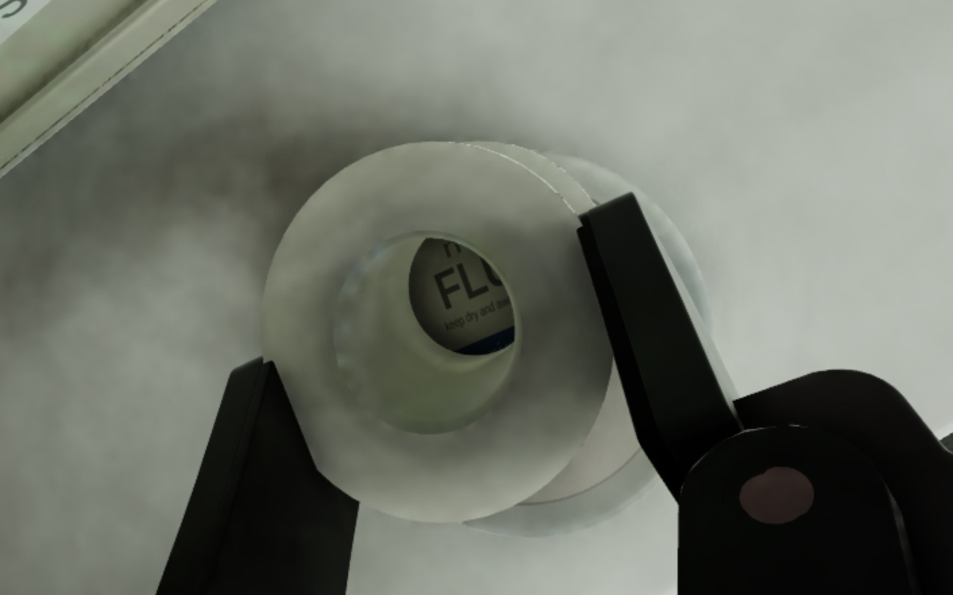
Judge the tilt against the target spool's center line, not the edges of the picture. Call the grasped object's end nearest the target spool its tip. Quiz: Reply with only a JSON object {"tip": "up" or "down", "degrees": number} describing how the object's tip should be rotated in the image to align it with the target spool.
{"tip": "down", "degrees": 7}

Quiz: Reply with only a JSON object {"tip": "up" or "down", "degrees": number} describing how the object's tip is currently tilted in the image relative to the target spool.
{"tip": "up", "degrees": 7}

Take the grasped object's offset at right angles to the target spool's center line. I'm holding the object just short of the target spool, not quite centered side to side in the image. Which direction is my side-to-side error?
Leftward.

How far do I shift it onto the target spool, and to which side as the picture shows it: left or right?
5.5 mm to the right

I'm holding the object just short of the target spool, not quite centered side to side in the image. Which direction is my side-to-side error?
Leftward.

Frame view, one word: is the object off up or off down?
up

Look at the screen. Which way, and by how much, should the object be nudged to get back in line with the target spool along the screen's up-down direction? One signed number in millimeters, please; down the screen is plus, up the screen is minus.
+8.3 mm

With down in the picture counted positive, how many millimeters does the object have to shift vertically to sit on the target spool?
8.3 mm
